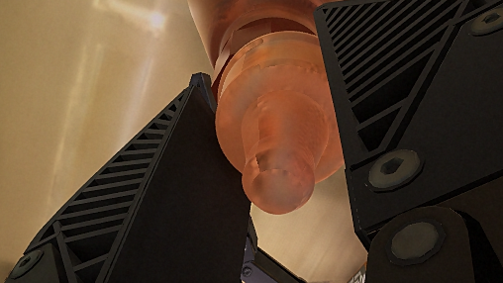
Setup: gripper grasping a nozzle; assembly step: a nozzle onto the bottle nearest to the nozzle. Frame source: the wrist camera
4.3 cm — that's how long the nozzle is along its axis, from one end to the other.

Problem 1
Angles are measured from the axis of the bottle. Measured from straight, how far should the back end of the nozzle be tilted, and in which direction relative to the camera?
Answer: 9°, away from the camera
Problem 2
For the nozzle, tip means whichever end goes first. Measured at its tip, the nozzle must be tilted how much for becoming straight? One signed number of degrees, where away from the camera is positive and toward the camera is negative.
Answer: -9°
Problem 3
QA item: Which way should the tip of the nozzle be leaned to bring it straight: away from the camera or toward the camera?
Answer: The tip should be leaned 9° toward the camera.
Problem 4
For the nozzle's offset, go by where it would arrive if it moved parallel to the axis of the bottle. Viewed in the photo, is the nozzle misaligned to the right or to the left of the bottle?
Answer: Right
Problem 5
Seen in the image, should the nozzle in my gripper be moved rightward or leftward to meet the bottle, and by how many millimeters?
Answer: Leftward, 5.7 mm
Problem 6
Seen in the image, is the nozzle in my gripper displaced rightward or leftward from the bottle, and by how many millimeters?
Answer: Rightward, 5.7 mm
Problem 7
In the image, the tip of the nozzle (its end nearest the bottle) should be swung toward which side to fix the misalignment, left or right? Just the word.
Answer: left
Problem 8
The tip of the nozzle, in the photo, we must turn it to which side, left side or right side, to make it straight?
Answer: left
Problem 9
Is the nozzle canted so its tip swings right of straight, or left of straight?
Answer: Right
